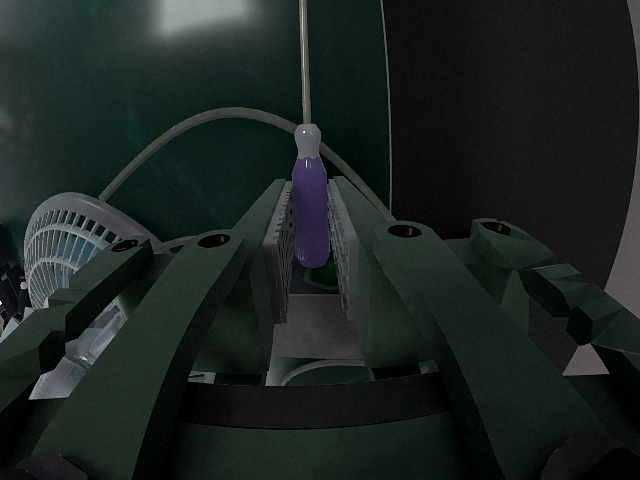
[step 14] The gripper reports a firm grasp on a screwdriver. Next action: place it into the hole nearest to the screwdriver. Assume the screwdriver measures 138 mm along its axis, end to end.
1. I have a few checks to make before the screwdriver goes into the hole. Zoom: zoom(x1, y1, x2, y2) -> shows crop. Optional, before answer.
zoom(190, 130, 390, 330)
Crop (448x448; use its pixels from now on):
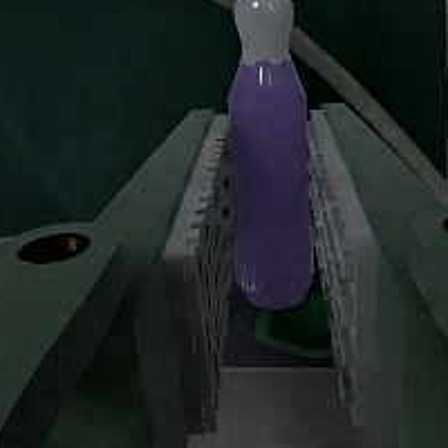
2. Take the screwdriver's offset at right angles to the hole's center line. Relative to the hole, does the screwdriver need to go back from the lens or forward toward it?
Forward toward the lens, 8.5 mm.
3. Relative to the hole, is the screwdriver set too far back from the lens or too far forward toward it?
Too far back from the lens, 8.5 mm.
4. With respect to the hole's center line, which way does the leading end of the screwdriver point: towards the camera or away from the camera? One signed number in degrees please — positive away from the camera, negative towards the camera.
-6
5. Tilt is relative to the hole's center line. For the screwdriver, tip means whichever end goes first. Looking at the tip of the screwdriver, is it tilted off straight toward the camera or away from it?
Toward
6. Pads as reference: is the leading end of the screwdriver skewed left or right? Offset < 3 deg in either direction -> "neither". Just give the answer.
neither
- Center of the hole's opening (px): [320, 321]
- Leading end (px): [277, 300]
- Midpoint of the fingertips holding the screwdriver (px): [270, 169]
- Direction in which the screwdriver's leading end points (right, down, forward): [0.04, 0.96, 0.28]
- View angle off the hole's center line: 61 deg
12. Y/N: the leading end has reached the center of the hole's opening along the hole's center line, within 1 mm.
Yes
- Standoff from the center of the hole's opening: 0.8 mm
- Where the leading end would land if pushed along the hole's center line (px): [277, 303]
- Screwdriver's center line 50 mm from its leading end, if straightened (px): [261, 51]
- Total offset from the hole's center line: 12.0 mm
